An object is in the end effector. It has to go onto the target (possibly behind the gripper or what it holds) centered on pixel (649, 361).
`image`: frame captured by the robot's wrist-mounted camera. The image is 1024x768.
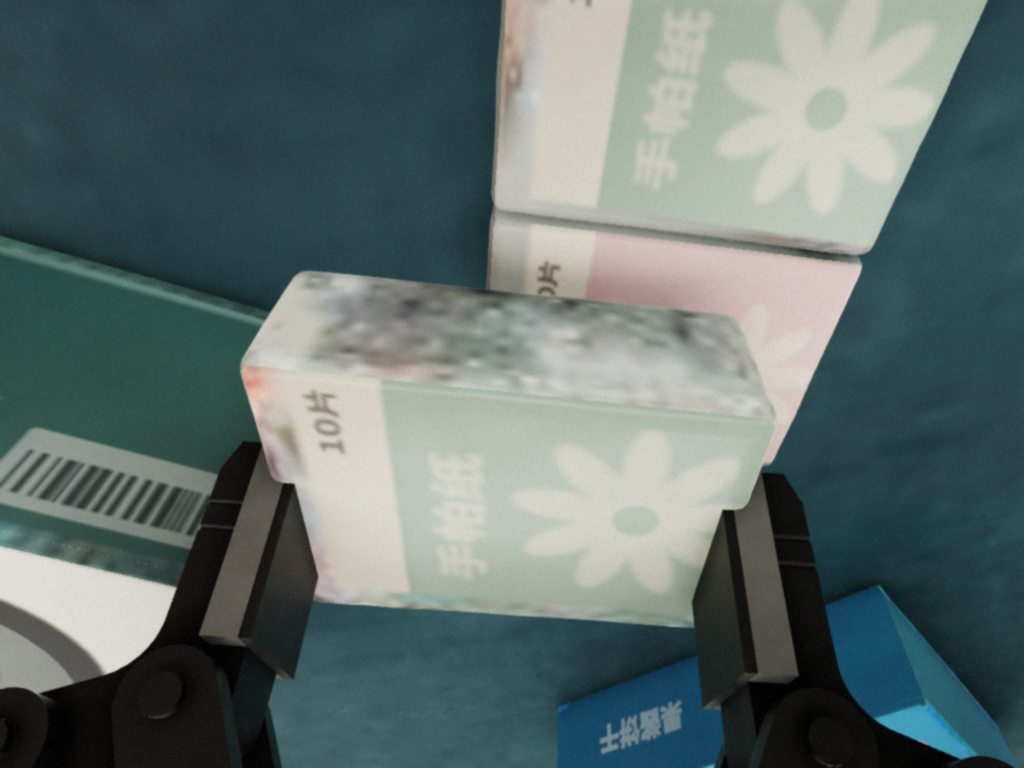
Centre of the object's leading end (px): (514, 404)
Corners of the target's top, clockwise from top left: (494, 222), (867, 265), (771, 471), (475, 439)
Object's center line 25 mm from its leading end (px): (506, 509)
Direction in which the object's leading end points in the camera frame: [0.06, -0.62, 0.78]
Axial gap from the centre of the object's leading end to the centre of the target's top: 21 mm
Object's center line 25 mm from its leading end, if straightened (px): (506, 506)

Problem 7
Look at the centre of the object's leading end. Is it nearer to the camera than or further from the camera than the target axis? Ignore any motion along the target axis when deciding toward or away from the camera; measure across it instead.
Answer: Nearer

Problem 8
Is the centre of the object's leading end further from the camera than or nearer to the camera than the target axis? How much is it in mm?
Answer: Nearer, 7 mm

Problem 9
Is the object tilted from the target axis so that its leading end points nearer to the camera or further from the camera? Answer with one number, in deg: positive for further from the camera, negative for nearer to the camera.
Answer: -1

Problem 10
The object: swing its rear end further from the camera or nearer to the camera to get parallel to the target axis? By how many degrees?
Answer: Nearer, 1°

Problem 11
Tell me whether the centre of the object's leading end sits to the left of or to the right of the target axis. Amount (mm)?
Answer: Left, 27 mm

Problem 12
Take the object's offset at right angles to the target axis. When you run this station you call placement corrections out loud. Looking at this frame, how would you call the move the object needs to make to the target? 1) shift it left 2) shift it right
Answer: 2

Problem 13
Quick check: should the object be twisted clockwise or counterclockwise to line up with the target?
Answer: clockwise

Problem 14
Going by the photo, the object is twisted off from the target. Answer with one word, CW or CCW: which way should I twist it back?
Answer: CW
